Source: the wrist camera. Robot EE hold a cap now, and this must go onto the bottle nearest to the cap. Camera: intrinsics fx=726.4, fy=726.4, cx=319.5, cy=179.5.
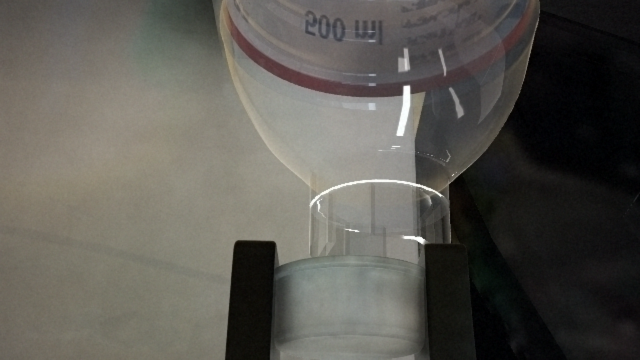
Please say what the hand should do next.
Shift the cap 5 mm right. Then slide it straight on.
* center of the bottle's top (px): [379, 254]
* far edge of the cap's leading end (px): [350, 299]
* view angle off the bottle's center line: 71°
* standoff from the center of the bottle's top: 4 mm
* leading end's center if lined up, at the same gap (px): [379, 276]
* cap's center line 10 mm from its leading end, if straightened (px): [349, 335]
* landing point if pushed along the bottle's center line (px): [349, 257]
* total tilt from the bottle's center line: 1°
